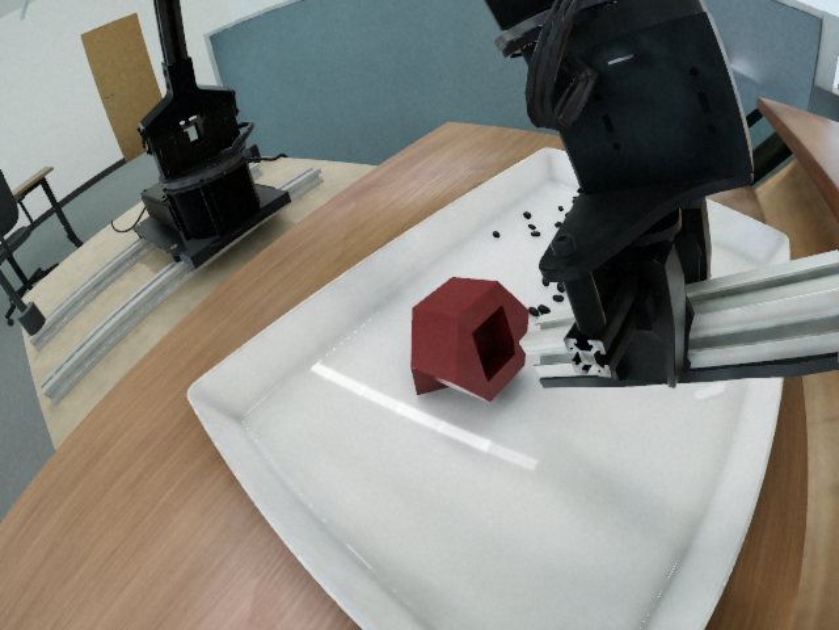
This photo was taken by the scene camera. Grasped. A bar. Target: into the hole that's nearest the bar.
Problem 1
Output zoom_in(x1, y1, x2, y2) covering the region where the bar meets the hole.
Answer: zoom_in(390, 140, 780, 530)
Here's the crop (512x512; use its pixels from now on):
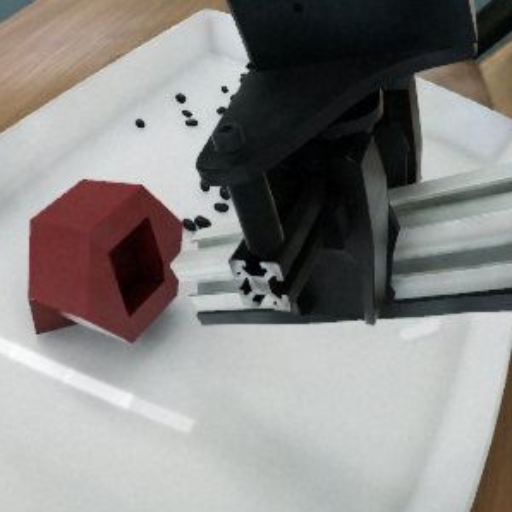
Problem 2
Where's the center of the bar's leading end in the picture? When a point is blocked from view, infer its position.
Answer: (200, 277)
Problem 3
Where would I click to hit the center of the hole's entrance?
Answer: (138, 267)
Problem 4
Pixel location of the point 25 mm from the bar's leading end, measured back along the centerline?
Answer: (260, 270)
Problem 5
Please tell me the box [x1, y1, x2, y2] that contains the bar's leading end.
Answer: [165, 228, 231, 325]
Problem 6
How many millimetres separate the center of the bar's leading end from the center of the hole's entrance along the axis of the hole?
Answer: 24.6 mm
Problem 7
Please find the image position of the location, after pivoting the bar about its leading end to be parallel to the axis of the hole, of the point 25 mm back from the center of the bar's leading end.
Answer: (265, 292)
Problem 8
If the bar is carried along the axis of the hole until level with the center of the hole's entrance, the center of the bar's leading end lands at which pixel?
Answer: (145, 263)
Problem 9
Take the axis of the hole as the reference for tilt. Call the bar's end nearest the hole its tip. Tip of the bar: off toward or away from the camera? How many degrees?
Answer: Away, 12°
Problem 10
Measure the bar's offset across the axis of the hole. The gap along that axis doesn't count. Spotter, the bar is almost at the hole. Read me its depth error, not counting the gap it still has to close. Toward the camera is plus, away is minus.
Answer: -3.2 mm
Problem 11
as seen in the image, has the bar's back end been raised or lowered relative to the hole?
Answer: it's been raised.
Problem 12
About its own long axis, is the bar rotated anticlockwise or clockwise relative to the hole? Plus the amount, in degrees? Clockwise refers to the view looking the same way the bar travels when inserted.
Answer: 2° anticlockwise
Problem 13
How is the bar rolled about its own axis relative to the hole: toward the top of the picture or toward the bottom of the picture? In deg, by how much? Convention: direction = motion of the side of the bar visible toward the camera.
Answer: 2° down
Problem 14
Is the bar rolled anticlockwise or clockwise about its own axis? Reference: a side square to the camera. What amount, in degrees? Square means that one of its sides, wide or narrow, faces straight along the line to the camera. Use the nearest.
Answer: 36° anticlockwise
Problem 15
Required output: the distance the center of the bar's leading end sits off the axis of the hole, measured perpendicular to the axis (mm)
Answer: 3.6
